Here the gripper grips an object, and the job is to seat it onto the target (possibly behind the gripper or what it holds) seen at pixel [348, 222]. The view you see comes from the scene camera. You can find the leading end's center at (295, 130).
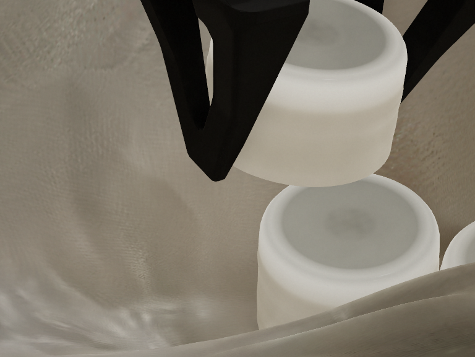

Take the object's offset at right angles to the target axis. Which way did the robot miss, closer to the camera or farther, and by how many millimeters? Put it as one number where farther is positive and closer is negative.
-1 mm
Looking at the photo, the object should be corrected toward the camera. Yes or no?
No
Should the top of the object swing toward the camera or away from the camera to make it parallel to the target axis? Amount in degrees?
toward, 5°
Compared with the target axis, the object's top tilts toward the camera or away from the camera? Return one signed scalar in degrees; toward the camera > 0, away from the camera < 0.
-5
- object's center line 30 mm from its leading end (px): (311, 36)
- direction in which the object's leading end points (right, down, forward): [-0.12, 0.82, 0.56]
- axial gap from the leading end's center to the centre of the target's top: 34 mm
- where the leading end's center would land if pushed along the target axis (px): (294, 222)
